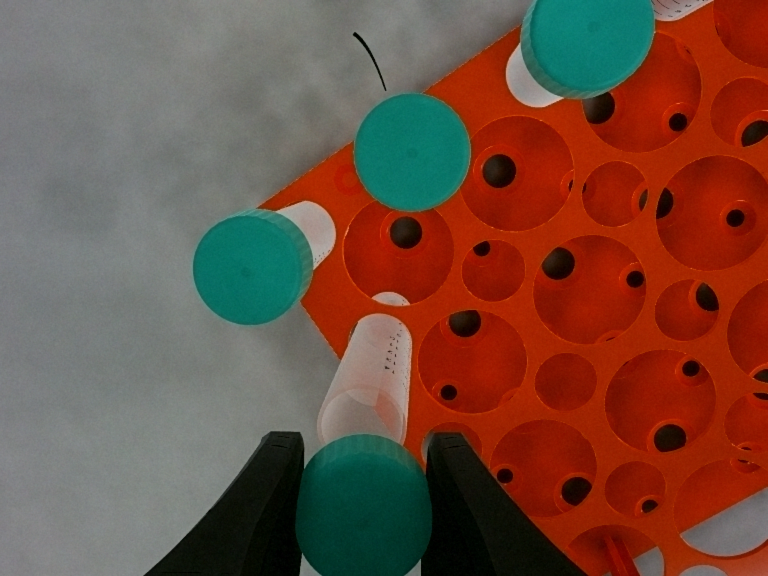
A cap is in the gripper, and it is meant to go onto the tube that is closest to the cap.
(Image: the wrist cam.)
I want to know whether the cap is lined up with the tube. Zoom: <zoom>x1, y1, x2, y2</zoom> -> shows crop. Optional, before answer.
<zoom>220, 266, 530, 576</zoom>
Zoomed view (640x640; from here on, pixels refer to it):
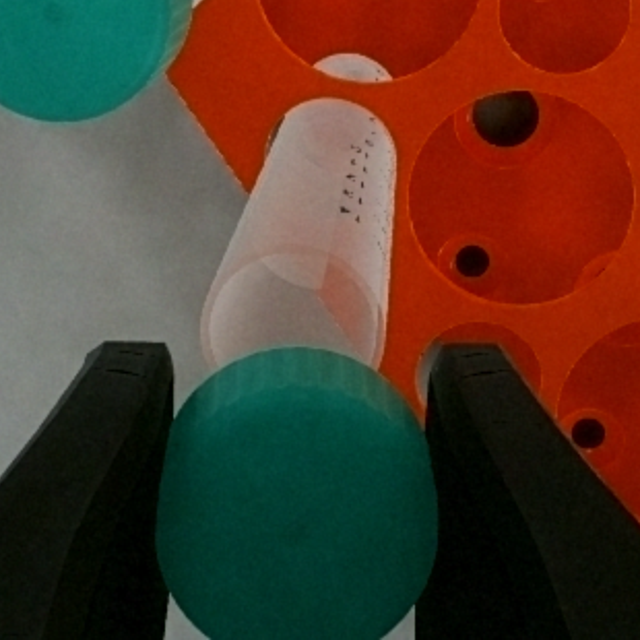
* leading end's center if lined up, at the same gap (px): (264, 431)
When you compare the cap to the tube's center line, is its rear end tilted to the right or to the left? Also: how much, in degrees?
right, 4.6°
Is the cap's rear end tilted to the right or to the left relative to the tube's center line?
right
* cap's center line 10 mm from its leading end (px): (297, 529)
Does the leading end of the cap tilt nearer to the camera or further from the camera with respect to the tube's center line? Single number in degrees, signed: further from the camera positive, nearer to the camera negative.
+9.2
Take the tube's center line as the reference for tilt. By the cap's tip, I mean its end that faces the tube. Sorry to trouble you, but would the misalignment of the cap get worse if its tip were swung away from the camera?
Yes
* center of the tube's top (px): (292, 333)
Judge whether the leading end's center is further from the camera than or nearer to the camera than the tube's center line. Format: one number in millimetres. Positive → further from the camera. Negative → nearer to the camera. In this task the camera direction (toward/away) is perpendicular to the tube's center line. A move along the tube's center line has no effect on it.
+3
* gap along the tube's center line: 20 mm
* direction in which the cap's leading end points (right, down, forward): [-0.04, -0.04, 1.00]
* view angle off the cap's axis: 19.1°
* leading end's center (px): (295, 480)
